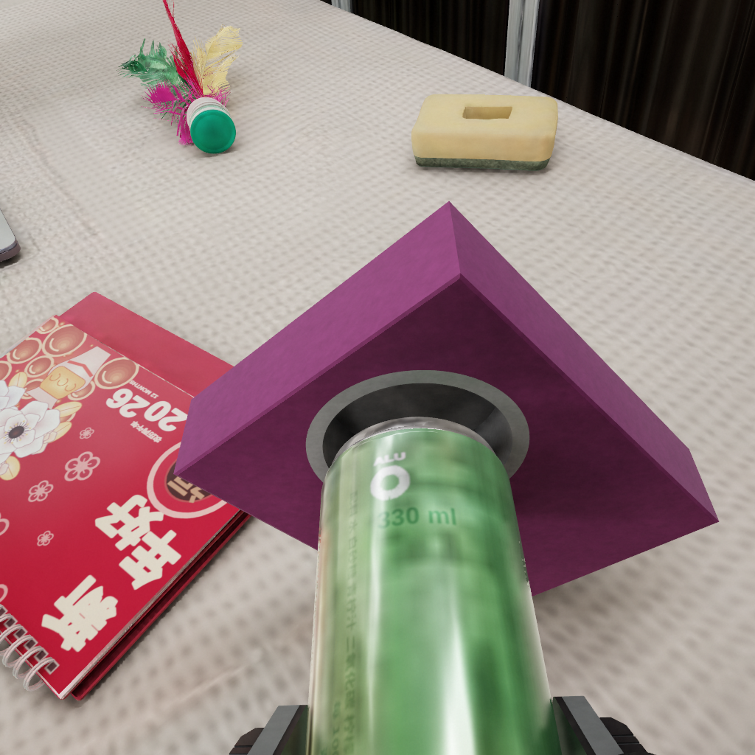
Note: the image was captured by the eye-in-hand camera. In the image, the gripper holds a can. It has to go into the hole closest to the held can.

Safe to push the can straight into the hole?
No. Swing the can's tail end 3 degrees farther from the camera, pivoting on its leading end. Move the can 1 mm right and 4 mm closer to the camera. Then slide it straight in.
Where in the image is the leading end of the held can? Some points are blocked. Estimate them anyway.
(414, 473)
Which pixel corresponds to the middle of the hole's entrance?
(417, 449)
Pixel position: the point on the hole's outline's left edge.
(323, 454)
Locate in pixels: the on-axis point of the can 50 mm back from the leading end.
(423, 627)
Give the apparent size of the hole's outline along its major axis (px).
190 px
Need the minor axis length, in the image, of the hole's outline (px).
120 px
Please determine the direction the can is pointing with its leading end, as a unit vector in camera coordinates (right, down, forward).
[-0.01, -0.67, 0.74]
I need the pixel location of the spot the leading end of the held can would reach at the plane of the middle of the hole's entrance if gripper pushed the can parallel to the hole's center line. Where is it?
(413, 457)
